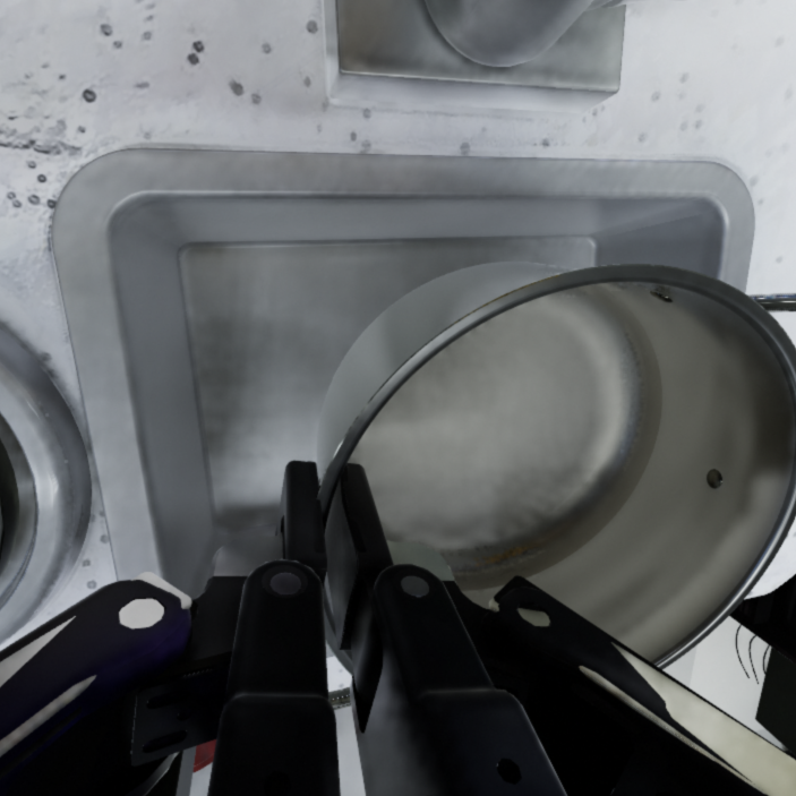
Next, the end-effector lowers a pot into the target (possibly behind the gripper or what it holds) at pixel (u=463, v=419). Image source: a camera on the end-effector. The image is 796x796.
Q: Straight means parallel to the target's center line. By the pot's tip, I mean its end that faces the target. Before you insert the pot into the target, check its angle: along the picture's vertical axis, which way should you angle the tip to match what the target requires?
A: Down
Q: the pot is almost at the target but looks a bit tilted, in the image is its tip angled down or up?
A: its tip is angled up.
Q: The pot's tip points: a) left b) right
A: b
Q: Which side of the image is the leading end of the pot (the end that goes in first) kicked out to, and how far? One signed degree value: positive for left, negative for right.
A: -3°
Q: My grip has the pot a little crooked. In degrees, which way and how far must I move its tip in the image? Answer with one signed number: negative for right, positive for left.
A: 3°
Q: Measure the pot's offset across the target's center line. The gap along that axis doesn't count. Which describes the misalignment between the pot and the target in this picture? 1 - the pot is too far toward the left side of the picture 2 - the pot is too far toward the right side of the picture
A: 2
